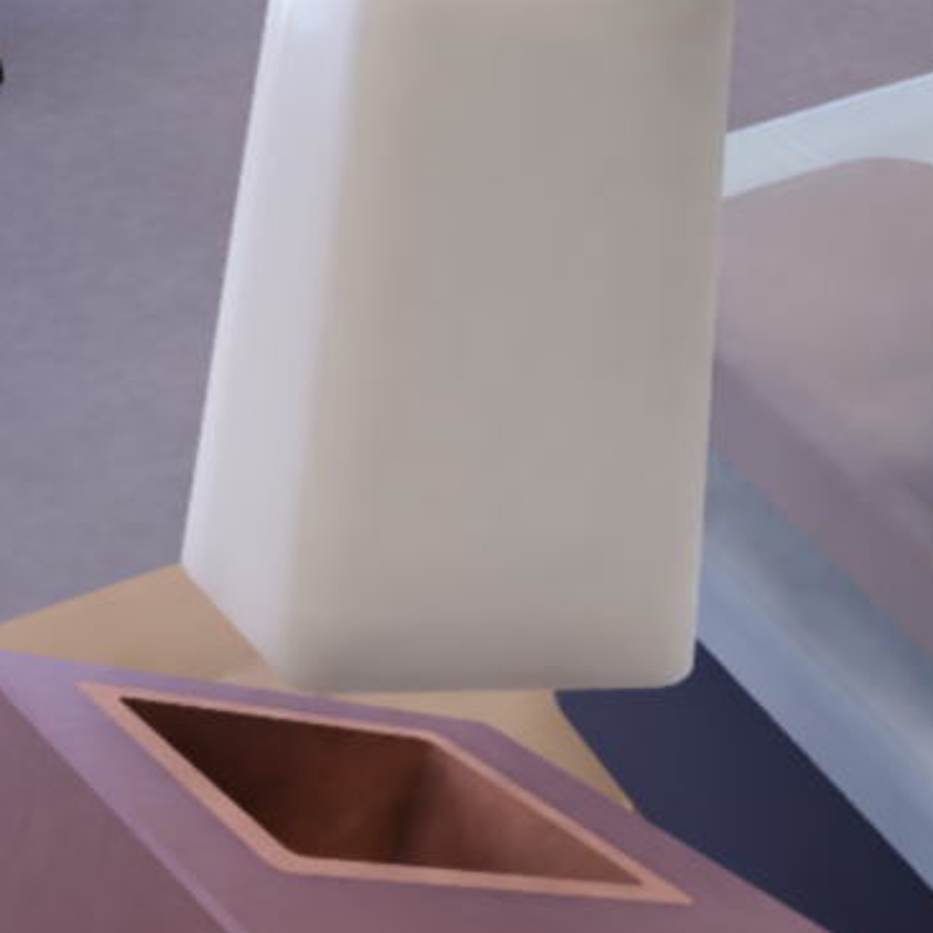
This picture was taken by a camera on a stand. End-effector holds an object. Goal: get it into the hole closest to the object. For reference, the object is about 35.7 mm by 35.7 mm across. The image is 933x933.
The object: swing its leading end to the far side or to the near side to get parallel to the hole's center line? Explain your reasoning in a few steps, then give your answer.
If it were straight, the object would be seen about 81° from end-on
It's seen about 74° from end-on
Its tail end leans 81 - 74 = 7° to the near side, so its leading end points to the far side
Answer: near side
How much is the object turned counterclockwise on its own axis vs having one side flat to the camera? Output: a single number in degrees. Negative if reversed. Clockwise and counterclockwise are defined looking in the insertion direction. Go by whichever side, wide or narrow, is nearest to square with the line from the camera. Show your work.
Across its leading end, its midline runs from (228, 634) to (592, 631)
Square to the camera, that would run from (223, 610) to (615, 655)
So it's rolled about 24° counterclockwise
Answer: +24
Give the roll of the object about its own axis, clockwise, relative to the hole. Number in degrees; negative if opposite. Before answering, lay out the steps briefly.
Across its leading end, its midline runs from (228, 634) to (592, 631)
Matched to the hole, that would run from (240, 644) to (575, 622)
So it's rolled about 10° clockwise
Answer: +10
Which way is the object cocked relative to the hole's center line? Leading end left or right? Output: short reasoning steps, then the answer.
Leading end at (418, 632)
50 mm back along its center line: (484, 51)
If it were straight, that would be at (586, 81)
The difference has a component of 103.2 px left
At about 11.89 px/mm, that's 103.2 / 11.89 = 8.7 mm
Its tail end leans asin(8.7 / 50) = 10° that way, so its leading end points right
Answer: right
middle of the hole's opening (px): (373, 787)
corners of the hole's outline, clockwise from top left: (114, 695), (428, 739), (651, 886), (294, 857)
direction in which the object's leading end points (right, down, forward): [-0.10, 0.97, 0.22]
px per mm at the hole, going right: 11.1
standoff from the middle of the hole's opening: 14.7 mm
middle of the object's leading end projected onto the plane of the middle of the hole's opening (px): (371, 786)
